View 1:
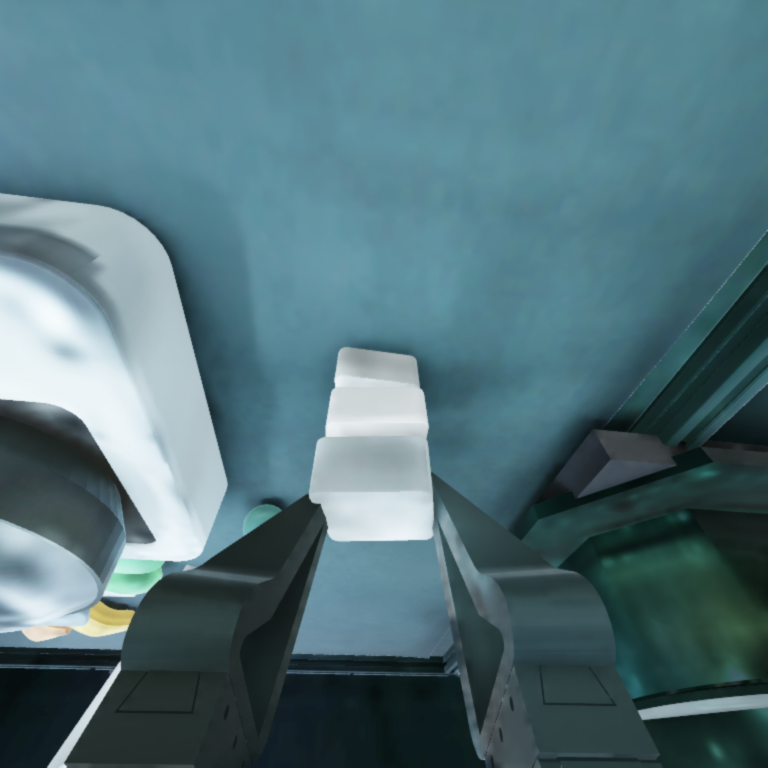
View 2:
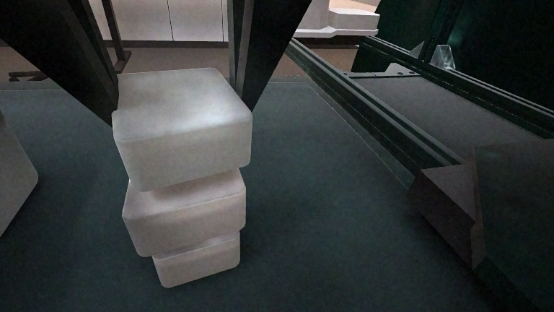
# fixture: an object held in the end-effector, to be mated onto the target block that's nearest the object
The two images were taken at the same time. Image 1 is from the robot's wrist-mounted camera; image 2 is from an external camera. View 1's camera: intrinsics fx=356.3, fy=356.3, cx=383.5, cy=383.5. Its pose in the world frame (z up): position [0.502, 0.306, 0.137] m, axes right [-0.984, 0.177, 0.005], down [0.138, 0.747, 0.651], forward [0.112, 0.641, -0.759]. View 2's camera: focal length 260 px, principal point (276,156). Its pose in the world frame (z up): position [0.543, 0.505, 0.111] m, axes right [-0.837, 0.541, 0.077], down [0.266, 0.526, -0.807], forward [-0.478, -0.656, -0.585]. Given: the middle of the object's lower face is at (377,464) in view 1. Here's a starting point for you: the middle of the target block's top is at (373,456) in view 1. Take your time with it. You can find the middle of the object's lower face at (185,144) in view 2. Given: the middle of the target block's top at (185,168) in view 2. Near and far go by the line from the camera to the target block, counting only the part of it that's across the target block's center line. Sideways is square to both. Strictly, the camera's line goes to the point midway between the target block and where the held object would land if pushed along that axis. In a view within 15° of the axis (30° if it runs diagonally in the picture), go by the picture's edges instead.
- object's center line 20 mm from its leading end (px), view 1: (376,514)
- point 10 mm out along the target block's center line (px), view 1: (373,477)
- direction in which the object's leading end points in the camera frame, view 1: [0.01, -0.72, 0.69]
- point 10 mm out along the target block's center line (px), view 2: (181,147)
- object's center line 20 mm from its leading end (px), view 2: (178,98)
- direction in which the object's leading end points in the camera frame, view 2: [-0.10, 0.74, 0.66]
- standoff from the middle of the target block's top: 0.79 cm
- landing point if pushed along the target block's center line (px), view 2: (188,160)
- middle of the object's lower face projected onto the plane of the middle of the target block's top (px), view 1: (377,448)
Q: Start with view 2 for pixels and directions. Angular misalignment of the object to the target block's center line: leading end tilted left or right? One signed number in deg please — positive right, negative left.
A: 1
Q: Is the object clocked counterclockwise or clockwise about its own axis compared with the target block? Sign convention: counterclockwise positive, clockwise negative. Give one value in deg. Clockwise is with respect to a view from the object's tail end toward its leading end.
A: 6
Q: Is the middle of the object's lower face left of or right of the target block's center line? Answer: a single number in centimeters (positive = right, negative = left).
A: 0.16
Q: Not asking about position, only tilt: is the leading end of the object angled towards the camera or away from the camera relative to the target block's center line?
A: away
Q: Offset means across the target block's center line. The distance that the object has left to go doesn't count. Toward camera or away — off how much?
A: 5.4 mm away from the camera.
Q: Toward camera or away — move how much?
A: 5.4 mm toward the camera.
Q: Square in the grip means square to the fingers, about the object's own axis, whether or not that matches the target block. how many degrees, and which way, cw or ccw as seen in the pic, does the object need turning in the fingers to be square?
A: 6° cw
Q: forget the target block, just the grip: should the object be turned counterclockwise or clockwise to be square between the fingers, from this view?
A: clockwise
